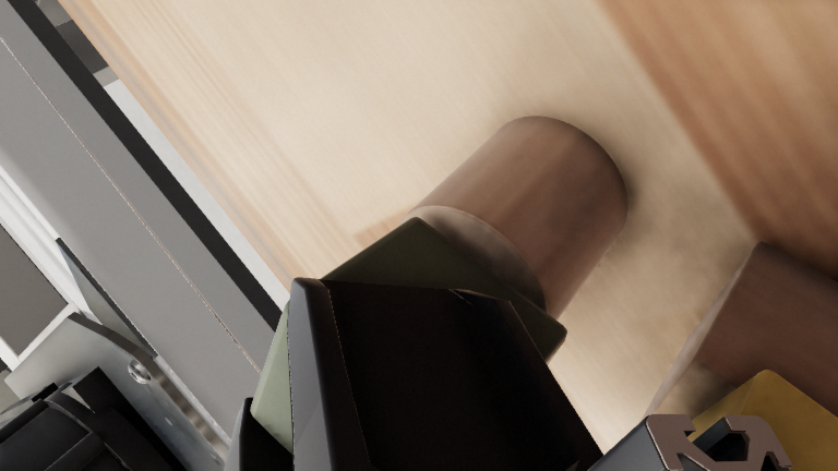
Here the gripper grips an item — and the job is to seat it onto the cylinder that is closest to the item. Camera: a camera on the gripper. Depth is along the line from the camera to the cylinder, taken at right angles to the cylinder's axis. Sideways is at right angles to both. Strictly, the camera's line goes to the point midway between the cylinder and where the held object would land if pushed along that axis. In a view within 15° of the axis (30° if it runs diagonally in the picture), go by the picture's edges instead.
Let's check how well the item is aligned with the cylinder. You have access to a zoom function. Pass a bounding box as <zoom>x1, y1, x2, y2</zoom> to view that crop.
<zoom>270, 51, 690, 471</zoom>
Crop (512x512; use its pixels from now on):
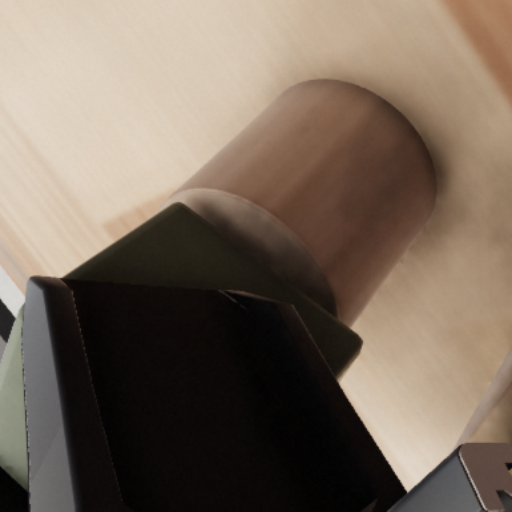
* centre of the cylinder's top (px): [238, 285]
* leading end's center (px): [228, 339]
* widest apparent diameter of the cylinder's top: 228 px
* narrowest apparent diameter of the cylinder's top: 134 px
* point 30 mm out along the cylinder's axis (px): [85, 453]
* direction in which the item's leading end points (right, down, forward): [0.54, -0.40, 0.74]
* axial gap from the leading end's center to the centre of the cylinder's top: 5.4 mm
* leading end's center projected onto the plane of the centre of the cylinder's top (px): [251, 312]
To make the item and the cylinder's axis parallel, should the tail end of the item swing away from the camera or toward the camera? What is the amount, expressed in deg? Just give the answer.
away, 12 deg
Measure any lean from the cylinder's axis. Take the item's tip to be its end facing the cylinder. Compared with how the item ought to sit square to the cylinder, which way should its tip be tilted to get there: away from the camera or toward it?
Toward it
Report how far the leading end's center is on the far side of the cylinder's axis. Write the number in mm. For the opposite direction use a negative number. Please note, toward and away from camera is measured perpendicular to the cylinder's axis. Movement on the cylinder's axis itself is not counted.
+2.4
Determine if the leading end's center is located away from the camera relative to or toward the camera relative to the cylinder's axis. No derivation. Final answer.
away
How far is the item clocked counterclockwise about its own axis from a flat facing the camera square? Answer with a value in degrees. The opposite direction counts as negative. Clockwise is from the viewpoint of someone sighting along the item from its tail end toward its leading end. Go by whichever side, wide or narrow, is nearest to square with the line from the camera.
+11
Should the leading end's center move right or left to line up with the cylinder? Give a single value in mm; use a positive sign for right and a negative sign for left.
-3.5
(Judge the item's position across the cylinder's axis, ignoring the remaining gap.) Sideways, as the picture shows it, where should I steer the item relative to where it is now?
Further left
